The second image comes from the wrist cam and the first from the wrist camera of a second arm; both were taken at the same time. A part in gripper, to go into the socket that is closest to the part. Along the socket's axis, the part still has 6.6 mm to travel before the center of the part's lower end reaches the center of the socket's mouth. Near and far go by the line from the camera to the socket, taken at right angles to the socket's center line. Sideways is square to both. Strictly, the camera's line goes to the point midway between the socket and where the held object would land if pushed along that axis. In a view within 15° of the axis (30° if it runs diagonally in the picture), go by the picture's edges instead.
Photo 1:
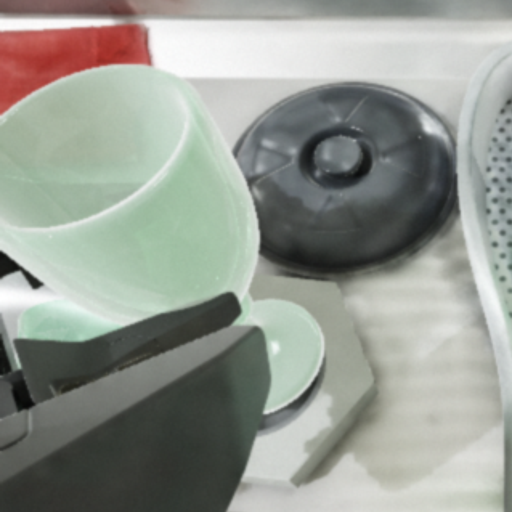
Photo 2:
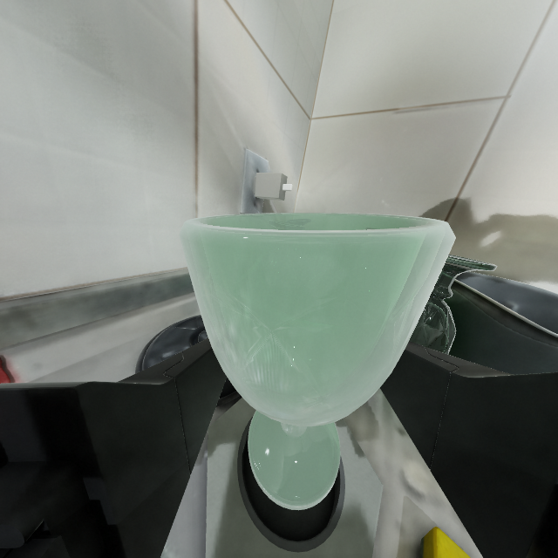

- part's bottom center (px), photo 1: (262, 358)
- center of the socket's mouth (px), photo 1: (253, 368)
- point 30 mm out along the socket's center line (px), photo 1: (234, 346)
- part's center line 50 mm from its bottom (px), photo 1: (217, 306)
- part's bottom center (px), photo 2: (293, 437)
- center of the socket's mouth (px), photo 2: (291, 454)
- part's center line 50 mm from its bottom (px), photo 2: (295, 393)
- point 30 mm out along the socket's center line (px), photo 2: (299, 428)
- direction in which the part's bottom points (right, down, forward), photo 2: [0.01, 0.92, 0.40]
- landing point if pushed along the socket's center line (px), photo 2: (291, 442)
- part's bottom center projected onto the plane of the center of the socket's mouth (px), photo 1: (266, 362)
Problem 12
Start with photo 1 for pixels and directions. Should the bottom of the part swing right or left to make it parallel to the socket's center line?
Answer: left
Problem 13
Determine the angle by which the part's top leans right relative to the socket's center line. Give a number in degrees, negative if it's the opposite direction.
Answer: -7.6
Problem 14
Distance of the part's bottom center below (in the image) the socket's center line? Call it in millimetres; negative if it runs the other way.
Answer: -3.3
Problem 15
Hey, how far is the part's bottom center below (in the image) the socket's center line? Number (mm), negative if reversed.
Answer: -3.3
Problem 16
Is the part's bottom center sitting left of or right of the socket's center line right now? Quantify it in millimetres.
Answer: right, 6.0 mm
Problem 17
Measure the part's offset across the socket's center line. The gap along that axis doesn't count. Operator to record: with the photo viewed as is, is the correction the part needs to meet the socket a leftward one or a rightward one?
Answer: Leftward
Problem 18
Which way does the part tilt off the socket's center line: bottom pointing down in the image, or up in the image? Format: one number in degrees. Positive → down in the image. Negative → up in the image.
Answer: 6.7
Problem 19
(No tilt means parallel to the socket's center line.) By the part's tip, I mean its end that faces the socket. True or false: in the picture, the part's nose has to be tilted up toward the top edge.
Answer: True
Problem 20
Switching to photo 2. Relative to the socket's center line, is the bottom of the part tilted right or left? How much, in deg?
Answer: right, 7.7°
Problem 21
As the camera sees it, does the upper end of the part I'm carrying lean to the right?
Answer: No
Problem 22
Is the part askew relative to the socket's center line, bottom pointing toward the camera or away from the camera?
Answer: away
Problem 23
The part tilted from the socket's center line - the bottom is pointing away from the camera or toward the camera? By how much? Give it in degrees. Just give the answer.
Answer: away, 6.8°
